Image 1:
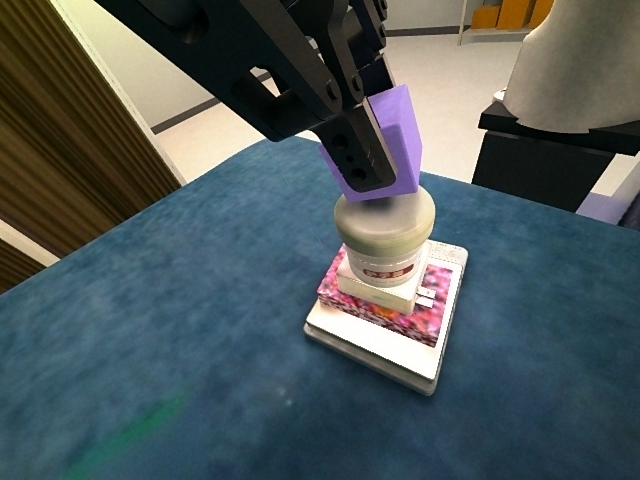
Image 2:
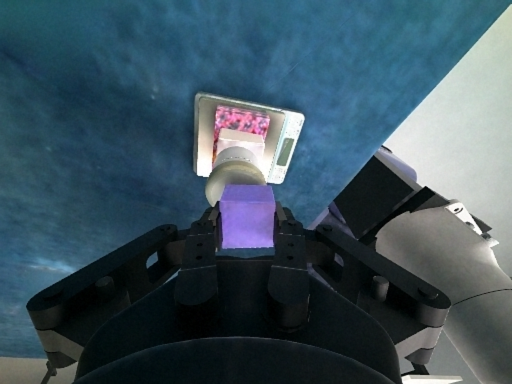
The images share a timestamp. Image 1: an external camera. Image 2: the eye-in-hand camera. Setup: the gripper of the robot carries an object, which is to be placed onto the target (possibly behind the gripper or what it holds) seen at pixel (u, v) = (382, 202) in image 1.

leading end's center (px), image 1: [385, 175]
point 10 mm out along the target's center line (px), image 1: [381, 187]
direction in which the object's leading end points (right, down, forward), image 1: [0.45, 0.63, 0.64]
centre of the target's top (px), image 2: [236, 196]
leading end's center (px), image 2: [248, 204]
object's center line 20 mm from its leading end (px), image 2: [248, 215]
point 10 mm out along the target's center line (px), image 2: [236, 203]
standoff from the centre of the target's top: 10.5 mm
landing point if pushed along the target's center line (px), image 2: [248, 196]
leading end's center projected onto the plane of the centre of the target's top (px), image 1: [385, 190]
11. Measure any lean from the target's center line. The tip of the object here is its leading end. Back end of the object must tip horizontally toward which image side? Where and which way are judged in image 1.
Right
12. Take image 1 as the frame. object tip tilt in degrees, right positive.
15
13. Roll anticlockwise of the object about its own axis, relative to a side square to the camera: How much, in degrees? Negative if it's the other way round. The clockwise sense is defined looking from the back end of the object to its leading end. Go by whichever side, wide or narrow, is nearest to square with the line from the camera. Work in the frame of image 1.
-19
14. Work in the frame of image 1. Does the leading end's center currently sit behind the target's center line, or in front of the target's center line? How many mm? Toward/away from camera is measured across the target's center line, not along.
behind, 9.8 mm
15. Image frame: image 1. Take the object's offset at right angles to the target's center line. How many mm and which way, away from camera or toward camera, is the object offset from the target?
9.8 mm away from the camera.
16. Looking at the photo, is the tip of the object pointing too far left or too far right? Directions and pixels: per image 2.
It's pointing too far right.
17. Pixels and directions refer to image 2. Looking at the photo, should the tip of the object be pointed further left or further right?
It should be pointed further left.
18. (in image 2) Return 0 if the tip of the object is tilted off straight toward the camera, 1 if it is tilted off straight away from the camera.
1
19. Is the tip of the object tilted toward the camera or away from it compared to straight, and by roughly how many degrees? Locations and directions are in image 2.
Away from the camera, 15°
